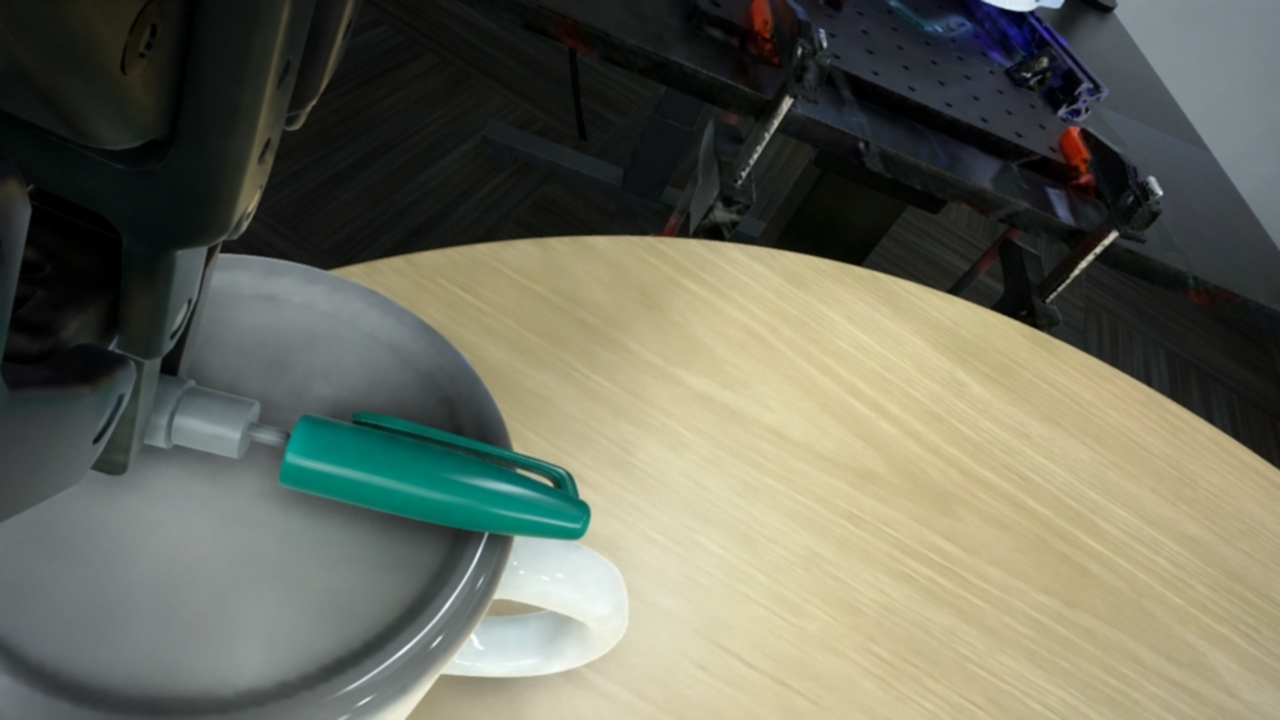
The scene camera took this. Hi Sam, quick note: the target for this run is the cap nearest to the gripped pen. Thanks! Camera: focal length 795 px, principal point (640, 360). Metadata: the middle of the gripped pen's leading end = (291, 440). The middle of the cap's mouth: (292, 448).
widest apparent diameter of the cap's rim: 68 px
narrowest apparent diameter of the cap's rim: 10 px
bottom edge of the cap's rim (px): (281, 481)
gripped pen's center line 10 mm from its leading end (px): (226, 424)
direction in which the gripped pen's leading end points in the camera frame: [0.93, 0.28, 0.23]
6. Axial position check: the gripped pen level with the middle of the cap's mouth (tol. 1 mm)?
yes
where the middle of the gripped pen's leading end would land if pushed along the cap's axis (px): (293, 441)
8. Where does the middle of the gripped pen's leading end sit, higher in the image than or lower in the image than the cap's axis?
higher
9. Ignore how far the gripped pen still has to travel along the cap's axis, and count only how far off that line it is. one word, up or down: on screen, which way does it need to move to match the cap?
down
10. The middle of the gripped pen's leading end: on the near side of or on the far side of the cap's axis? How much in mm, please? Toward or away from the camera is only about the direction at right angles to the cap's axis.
1 mm to the near side
